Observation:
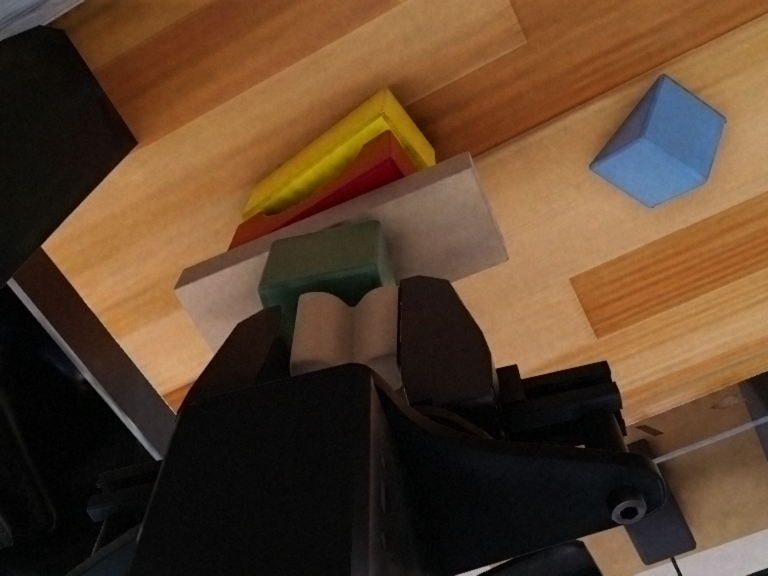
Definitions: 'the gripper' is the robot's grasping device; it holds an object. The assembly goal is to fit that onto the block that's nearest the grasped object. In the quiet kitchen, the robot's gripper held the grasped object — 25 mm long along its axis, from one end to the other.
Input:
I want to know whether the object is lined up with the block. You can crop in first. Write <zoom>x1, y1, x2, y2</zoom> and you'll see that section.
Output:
<zoom>170, 100, 520, 450</zoom>
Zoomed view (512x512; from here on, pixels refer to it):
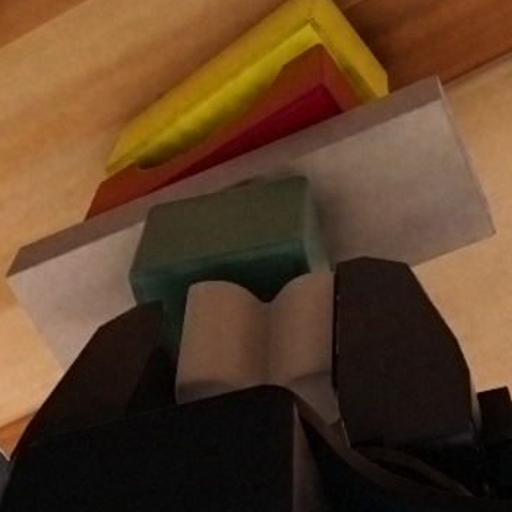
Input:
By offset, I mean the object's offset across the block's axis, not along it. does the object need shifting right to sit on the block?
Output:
no
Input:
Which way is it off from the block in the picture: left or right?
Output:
Right
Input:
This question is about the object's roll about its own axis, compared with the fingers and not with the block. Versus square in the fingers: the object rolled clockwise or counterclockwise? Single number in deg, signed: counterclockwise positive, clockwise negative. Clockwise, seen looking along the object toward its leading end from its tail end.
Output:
-12
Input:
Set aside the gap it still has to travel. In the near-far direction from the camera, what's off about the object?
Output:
It's too near the camera.
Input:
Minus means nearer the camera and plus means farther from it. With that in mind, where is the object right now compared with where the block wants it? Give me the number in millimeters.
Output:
-3 mm
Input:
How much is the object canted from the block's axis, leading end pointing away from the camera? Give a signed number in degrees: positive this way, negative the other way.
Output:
-5
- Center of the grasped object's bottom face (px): (271, 337)
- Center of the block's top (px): (233, 335)
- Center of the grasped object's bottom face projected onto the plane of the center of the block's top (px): (273, 322)
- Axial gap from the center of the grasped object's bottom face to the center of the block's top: 5 mm
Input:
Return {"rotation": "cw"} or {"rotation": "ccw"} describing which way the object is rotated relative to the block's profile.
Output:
{"rotation": "cw"}
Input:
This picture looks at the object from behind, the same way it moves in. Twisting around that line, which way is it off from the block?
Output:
Clockwise.
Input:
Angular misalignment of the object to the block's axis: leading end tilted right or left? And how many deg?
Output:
Left, 2°
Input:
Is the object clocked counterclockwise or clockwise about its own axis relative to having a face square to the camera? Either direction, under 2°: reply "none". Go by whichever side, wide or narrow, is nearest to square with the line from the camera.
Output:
Counterclockwise
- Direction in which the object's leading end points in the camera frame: [-0.01, -0.55, 0.84]
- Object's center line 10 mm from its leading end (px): (270, 376)
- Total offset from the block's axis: 7 mm
